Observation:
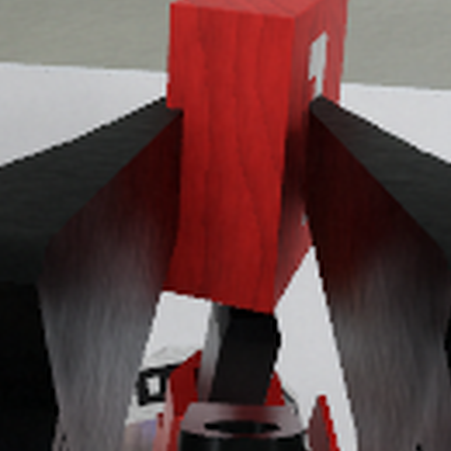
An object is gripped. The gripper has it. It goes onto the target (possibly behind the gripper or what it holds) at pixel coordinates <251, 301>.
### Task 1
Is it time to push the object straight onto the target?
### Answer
No. Tilt the object's tail end 7.8° right and 16.0° towards the camera, pivoting on its lower end. Roll it 22.6° counterclockwise, as seen from its tail end. Shift the object 1.8 mm right. Then slide it straight on.
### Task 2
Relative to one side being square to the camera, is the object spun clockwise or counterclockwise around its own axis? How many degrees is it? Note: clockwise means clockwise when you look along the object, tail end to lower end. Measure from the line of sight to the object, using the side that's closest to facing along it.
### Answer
15.7° clockwise
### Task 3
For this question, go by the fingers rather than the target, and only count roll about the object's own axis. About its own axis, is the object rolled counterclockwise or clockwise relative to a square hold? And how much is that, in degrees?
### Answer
17.3° clockwise
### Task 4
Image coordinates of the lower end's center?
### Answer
(252, 251)
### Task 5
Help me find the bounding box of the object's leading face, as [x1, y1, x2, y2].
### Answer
[161, 201, 328, 315]
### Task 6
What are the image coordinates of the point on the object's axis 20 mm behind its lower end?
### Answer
(259, 148)
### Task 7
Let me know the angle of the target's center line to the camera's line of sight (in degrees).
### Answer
43.5
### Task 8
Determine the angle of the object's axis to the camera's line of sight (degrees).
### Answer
62.9
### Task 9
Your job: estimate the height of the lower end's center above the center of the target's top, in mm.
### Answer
11.9
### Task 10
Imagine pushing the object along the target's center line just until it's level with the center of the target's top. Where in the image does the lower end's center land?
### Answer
(243, 296)
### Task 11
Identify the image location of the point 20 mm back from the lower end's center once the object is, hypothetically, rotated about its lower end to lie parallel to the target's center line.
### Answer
(271, 166)
